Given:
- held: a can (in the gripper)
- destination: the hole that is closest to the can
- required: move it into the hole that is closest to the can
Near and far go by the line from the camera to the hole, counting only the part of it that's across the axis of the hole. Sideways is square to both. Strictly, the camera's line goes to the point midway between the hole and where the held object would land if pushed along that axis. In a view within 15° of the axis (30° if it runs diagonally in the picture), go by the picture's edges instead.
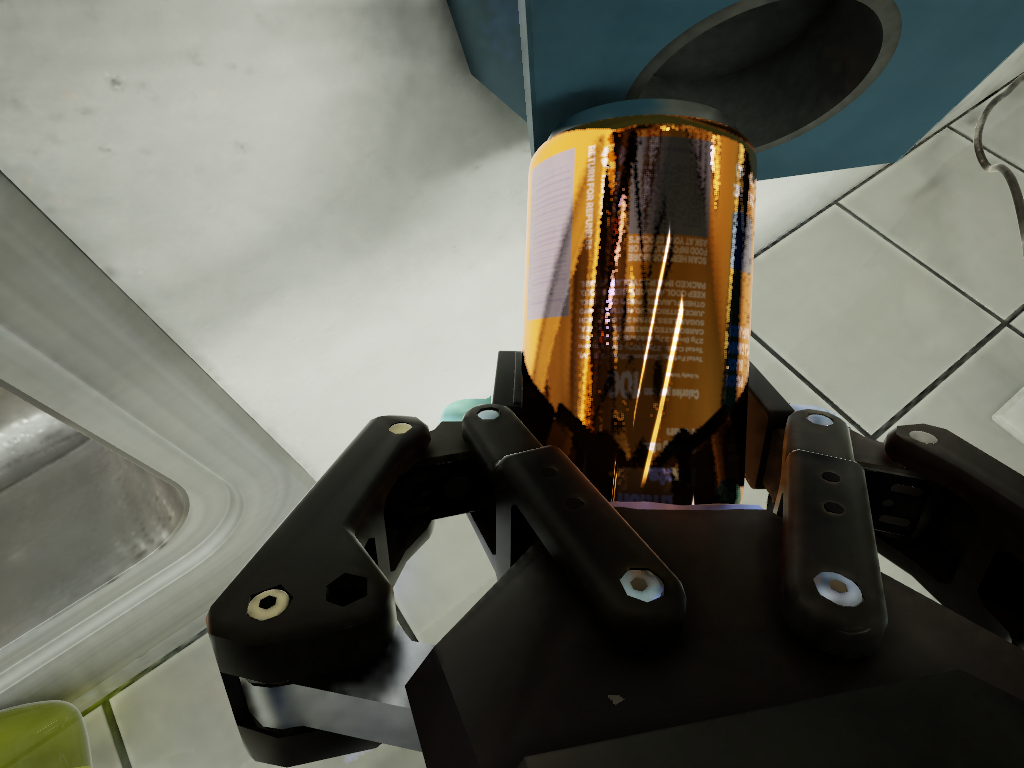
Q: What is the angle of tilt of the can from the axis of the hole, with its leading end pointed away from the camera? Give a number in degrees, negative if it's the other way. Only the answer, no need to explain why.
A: -7

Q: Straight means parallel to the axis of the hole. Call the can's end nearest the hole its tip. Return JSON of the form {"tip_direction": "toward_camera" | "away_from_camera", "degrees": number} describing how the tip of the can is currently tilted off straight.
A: {"tip_direction": "toward_camera", "degrees": 7}

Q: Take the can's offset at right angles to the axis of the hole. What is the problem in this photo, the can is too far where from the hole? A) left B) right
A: A

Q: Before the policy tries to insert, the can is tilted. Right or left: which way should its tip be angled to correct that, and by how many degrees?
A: Left, 12 degrees

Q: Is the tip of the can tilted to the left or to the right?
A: The tip is tilted to the right.
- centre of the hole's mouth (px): [749, 92]
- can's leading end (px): [639, 141]
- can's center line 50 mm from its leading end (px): [632, 331]
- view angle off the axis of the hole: 58°
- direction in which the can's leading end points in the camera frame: [0.03, -1.00, -0.01]
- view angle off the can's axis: 68°
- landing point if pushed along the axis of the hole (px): [635, 116]
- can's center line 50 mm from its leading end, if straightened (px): [668, 323]
